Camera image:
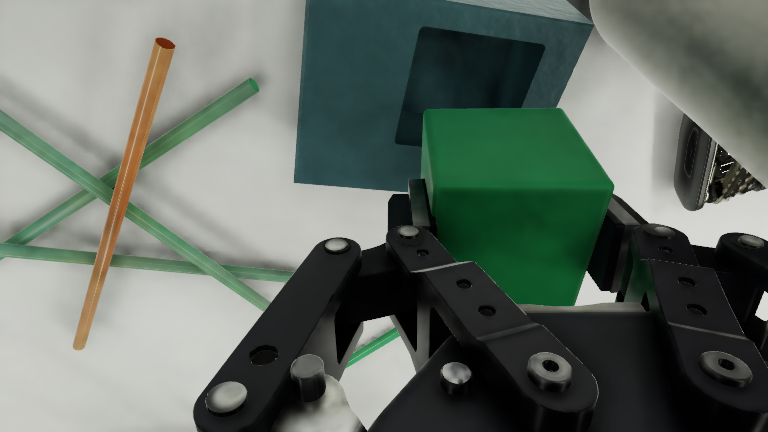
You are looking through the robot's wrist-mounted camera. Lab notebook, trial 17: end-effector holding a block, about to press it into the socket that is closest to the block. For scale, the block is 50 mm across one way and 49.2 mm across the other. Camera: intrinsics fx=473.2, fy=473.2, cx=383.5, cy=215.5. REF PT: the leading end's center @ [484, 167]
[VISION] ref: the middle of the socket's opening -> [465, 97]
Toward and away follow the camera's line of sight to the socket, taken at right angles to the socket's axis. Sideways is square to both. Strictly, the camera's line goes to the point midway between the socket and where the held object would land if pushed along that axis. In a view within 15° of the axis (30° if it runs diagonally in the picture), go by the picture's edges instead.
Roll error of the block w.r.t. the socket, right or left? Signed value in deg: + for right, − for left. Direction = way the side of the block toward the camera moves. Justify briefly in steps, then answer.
Across its leading end, its midline runs from [420, 167] to [549, 166]
Matched to the socket, that would run from [422, 157] to [545, 177]
So it's rolled about 11° left
Answer: -11

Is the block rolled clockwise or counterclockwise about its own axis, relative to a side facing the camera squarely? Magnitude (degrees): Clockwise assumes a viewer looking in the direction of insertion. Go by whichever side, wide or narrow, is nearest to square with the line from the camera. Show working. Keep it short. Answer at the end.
Across its leading end, its midline runs from [420, 167] to [549, 166]
Square to the camera, that would run from [424, 186] to [549, 146]
So it's rolled about 21° clockwise
Answer: 21° clockwise

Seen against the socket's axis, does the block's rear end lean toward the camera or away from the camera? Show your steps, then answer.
Leading end at [484, 167]
50 mm back along its center line: [511, 254]
If it were straight, that would be at [525, 263]
The difference has a component of 12.1 px toward the camera
At about 2.12 px/mm, that's 12.1 / 2.12 = 5.7 mm
Its rear end leans asin(5.7 / 50) = 7° that way, so its leading end points away from the camera
Answer: Toward

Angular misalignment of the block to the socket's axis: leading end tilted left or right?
Right

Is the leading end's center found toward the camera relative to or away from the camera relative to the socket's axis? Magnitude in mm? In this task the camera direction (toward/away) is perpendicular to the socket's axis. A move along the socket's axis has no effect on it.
14.6 mm away

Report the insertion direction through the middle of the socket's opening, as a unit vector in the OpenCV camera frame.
[-0.09, -0.66, 0.74]

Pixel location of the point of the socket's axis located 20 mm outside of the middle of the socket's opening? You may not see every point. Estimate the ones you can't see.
[477, 122]

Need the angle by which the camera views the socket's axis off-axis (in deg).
31

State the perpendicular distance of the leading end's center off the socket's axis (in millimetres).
15.2
